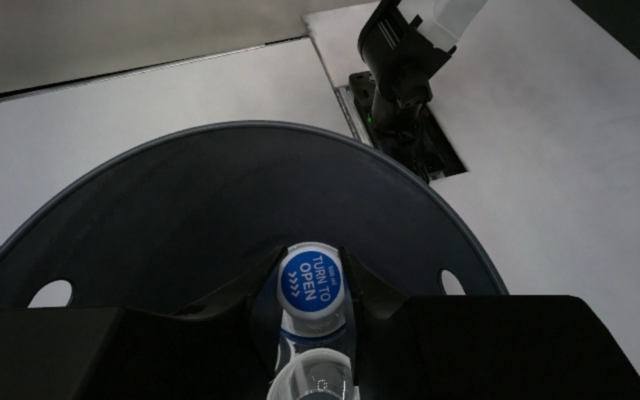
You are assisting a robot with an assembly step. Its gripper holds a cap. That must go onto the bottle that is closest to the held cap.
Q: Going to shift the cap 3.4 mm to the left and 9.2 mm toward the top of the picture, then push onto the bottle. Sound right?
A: Yes. It's already straight, so go ahead.
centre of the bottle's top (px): (306, 268)
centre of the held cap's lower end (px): (313, 287)
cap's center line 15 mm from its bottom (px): (311, 280)
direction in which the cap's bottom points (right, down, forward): [0.04, 0.46, 0.89]
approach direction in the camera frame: [0.02, 0.44, 0.90]
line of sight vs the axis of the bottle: 14 degrees

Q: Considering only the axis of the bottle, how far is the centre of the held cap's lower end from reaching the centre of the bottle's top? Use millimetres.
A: Unclear from nearly end-on: about 0 to 7 mm. A look from the side would help.
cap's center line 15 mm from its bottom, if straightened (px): (311, 281)
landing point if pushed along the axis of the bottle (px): (313, 288)
